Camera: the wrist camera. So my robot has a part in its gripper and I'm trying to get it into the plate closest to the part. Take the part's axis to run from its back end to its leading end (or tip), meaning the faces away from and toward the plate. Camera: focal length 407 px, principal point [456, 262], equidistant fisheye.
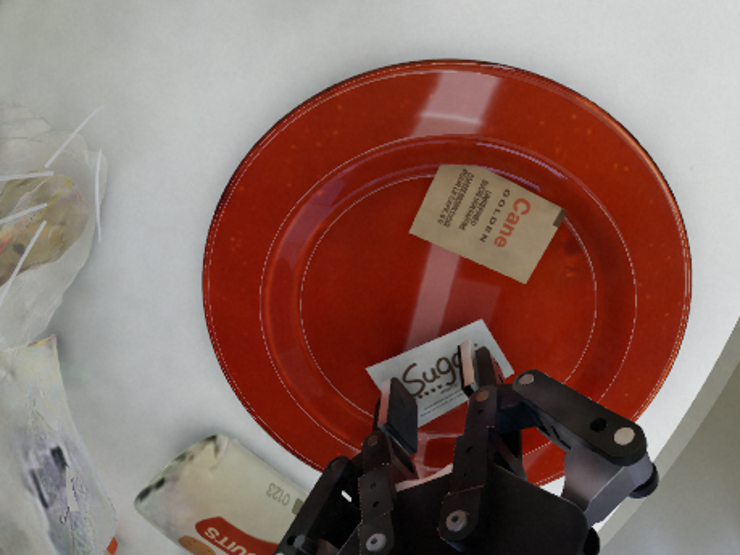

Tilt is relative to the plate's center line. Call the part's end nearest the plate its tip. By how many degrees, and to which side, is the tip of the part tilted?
4° to the right
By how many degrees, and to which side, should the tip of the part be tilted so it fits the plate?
4° to the left
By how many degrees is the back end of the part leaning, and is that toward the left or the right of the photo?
4°, toward the left.
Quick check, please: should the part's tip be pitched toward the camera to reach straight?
Yes
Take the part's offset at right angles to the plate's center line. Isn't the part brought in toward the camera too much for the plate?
No
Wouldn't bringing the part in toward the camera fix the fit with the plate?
Yes
